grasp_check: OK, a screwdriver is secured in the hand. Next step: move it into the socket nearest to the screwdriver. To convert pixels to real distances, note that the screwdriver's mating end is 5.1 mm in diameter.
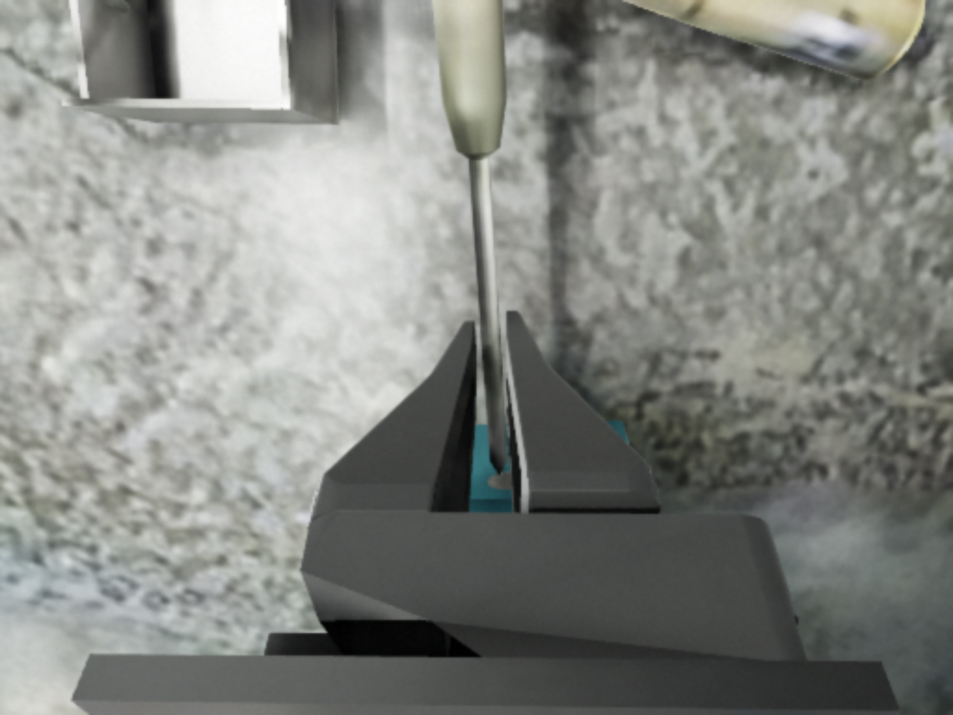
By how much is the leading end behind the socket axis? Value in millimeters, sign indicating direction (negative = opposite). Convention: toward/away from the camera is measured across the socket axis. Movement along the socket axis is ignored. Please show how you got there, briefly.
Leading end at (499, 473), socket at (508, 480)
Gap along the axis ≈ 2.1 mm
Pushed straight in, it lands at (500, 480)
Its miss has a component of 0.7 px away from the viewer
Scale that way ≈ 1.48 px/mm
Offset = 0.7 / 1.48 = 0.5 mm
Answer: 0.5

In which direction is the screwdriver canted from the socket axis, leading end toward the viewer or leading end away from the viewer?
away

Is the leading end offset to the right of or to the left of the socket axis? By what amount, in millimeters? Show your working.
Leading end at (499, 473), socket at (508, 480)
Gap along the axis ≈ 2.1 mm
Pushed straight in, it lands at (500, 480)
Its miss has a component of 8.2 px to the left
Scale that way ≈ 3.51 px/mm
Offset = 8.2 / 3.51 = 2.3 mm
Answer: left, 2.3 mm
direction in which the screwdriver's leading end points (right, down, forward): [0.07, 0.87, 0.50]
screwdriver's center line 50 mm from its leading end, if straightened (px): (487, 300)
